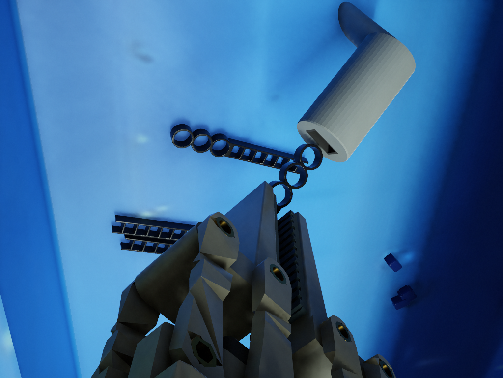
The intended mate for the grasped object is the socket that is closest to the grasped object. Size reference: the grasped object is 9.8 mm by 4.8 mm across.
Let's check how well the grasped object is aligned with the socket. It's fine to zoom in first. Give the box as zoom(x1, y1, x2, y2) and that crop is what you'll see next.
zoom(270, 120, 370, 220)
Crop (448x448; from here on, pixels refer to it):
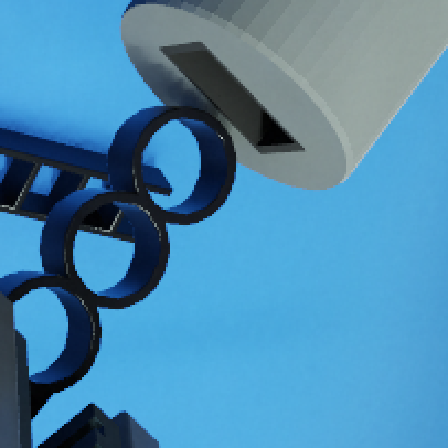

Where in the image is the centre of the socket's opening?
(231, 98)

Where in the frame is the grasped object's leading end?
(207, 120)

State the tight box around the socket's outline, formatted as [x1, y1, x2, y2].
[168, 49, 295, 146]

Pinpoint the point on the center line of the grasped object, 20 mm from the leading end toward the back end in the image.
(59, 303)

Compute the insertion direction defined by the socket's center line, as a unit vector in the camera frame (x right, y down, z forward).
[0.60, -0.76, 0.25]

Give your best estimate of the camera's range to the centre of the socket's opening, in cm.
21.6 cm

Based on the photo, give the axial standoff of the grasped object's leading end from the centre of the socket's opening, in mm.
0.8 mm

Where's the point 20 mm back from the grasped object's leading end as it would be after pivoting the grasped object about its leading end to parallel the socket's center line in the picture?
(65, 302)

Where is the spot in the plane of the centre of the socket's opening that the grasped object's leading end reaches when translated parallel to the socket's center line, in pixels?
(213, 113)

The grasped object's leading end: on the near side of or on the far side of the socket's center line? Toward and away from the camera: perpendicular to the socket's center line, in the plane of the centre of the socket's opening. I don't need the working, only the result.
far side

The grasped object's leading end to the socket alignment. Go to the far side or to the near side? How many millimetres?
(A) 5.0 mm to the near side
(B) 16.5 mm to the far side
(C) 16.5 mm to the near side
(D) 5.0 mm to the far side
A

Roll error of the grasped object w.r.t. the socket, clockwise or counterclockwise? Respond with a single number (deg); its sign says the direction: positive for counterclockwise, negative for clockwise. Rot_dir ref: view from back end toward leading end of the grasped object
-2

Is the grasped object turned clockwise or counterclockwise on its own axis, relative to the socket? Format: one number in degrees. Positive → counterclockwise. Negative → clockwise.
-2

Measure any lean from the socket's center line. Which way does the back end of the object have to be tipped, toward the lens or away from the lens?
Toward the lens

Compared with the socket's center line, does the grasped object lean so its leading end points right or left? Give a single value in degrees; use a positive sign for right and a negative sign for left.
1
